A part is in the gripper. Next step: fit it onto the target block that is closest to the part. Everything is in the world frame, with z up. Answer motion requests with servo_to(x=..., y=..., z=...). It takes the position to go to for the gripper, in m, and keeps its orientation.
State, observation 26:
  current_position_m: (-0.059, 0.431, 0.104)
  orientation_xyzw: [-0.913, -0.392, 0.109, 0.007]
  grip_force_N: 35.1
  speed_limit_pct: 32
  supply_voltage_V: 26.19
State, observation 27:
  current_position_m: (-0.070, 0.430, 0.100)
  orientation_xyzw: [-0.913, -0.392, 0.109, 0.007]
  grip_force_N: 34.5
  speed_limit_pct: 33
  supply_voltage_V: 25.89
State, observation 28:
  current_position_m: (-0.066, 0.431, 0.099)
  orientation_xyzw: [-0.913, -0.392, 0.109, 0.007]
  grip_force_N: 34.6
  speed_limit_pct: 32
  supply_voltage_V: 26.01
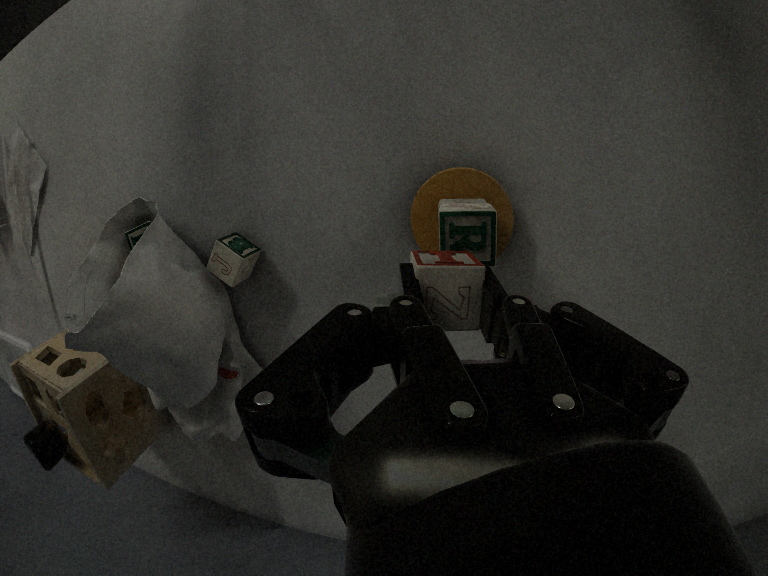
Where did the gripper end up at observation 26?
(-0.059, 0.431, 0.104)

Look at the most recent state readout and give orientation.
[-0.913, -0.392, 0.109, 0.007]

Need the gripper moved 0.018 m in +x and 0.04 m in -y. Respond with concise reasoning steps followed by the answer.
Now at (-0.066, 0.431, 0.099)
Move by (0.018, -0.040, 0.000)
x: -0.066 + 0.018 = -0.048
y: 0.431 - 0.040 = 0.391
z: 0.099 + 0.000 = 0.099
Answer: servo_to(x=-0.048, y=0.391, z=0.099)
